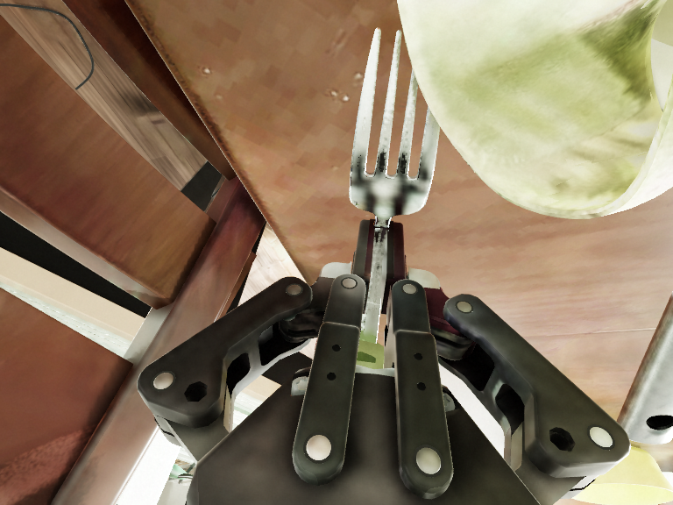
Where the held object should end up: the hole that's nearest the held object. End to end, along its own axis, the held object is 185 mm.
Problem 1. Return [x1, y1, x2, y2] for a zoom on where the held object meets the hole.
[300, 260, 430, 390]
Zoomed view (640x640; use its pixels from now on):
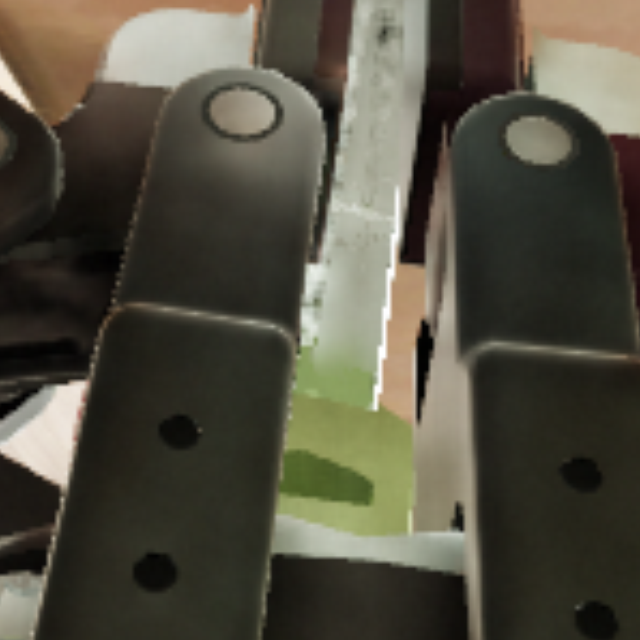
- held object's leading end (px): (308, 394)
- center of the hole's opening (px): (297, 472)
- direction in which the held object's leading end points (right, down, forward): [-0.01, 0.60, 0.80]
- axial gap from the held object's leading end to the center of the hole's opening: 23 mm
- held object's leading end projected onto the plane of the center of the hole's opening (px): (298, 472)
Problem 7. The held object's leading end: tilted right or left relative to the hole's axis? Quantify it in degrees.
left, 1 degree
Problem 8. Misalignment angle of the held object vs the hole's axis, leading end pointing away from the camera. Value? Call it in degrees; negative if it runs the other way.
+4
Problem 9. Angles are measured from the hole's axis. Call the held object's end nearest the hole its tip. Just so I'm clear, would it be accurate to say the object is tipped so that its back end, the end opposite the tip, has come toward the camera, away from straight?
Yes
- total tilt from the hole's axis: 4 degrees
